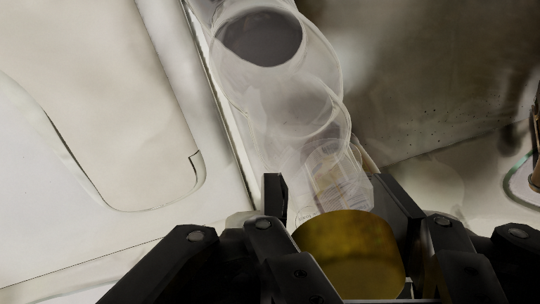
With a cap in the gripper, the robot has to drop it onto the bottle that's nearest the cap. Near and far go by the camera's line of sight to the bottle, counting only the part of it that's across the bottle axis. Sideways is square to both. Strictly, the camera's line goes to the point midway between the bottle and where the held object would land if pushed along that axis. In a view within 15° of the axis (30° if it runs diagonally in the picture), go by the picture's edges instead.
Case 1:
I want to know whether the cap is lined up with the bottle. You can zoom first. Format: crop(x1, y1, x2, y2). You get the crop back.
crop(210, 74, 440, 304)
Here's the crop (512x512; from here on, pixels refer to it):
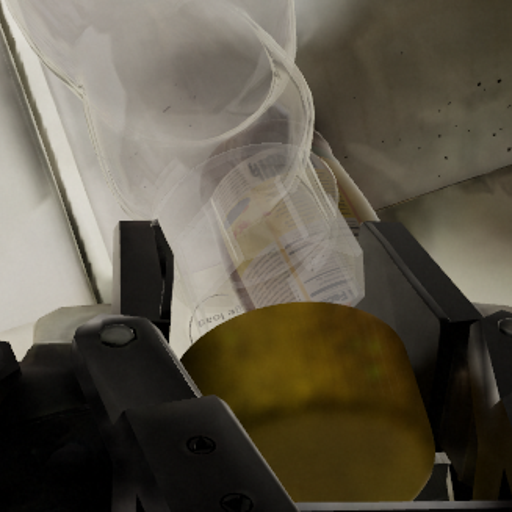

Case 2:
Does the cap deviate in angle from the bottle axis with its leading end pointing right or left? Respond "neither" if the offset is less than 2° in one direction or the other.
Right

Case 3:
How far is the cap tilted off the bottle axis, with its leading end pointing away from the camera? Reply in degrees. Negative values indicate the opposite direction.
+6

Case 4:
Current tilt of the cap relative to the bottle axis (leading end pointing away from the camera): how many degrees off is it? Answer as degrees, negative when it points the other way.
+6
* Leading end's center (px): [288, 380]
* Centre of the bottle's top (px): [282, 301]
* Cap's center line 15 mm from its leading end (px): [307, 469]
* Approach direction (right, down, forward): [-0.24, -0.66, 0.72]
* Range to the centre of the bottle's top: 15.6 cm
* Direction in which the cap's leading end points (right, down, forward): [-0.05, -0.64, 0.77]
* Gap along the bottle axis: 14.0 mm
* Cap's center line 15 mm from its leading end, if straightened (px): [327, 470]
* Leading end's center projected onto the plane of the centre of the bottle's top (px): [257, 308]
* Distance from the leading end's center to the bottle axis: 4.1 mm
